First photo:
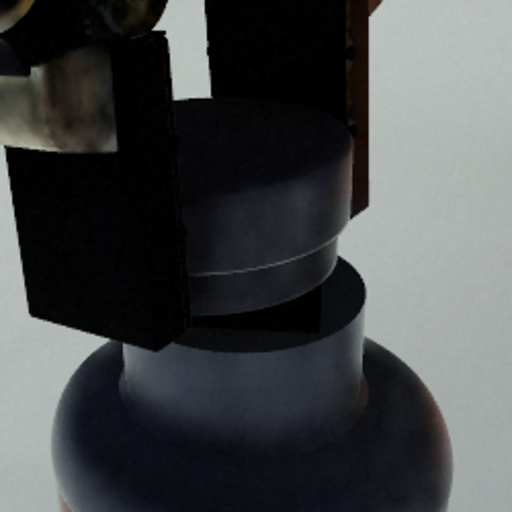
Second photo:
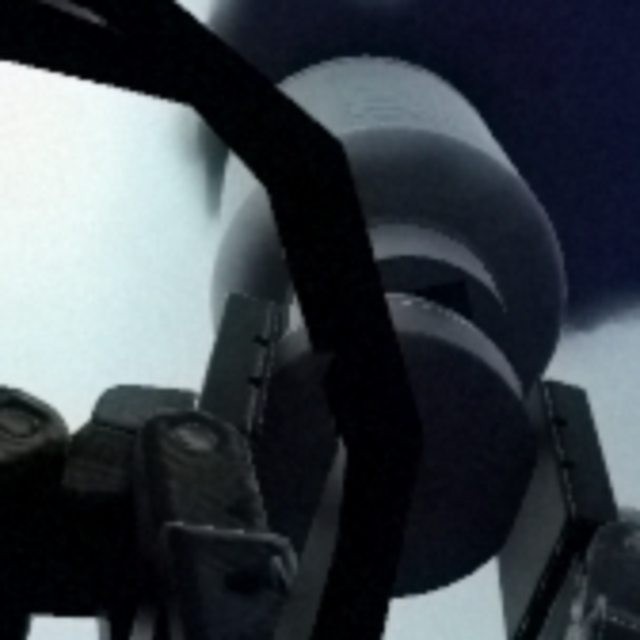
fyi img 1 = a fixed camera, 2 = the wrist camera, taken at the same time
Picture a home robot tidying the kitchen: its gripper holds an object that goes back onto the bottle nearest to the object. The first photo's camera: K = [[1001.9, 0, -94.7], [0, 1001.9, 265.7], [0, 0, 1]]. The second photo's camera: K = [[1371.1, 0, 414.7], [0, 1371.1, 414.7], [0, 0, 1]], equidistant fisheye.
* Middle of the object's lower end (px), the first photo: [197, 253]
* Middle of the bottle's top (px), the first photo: [238, 287]
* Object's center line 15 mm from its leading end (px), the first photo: [194, 153]
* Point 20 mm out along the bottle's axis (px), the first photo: [236, 152]
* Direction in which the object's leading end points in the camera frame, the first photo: [0.15, 0.90, 0.41]
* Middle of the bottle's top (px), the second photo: [404, 364]
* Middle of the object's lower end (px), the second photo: [383, 416]
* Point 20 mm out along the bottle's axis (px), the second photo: [419, 425]
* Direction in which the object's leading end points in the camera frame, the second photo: [-0.04, -0.43, 0.90]
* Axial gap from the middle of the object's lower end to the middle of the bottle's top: 3 mm
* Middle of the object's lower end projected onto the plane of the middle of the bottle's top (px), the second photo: [381, 408]
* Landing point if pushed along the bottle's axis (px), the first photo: [197, 269]
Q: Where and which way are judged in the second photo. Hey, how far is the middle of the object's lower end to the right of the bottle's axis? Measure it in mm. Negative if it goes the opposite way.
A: -4
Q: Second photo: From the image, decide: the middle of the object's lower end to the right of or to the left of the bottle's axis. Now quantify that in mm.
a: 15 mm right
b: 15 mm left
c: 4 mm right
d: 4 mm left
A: d
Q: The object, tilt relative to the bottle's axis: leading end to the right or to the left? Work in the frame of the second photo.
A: Right
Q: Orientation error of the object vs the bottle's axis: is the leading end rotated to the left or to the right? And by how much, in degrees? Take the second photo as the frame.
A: Right, 3 degrees
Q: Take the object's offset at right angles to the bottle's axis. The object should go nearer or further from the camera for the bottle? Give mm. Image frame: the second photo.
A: Nearer, 6 mm.
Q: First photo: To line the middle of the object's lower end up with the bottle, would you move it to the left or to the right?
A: Right
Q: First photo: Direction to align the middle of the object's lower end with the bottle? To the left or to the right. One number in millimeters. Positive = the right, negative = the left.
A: 5
